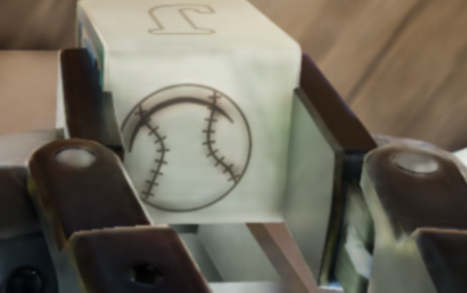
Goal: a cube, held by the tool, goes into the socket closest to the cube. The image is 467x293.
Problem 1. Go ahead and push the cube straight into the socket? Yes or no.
No. Swing the cube's back end 6.2 degrees right and 5.9 degrees toward the camera, pivoting on its leading end. Twist it 6.3 degrees counterclockwise, as seen from its back end. Move the cube 2.2 mm left and 4.2 mm toward the camera. Then push it straight in.
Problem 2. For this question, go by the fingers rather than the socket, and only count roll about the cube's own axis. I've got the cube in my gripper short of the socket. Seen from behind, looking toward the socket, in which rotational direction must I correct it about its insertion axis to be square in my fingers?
Clockwise
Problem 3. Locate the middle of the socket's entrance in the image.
(151,221)
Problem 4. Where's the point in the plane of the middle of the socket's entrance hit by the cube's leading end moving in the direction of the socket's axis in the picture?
(167,210)
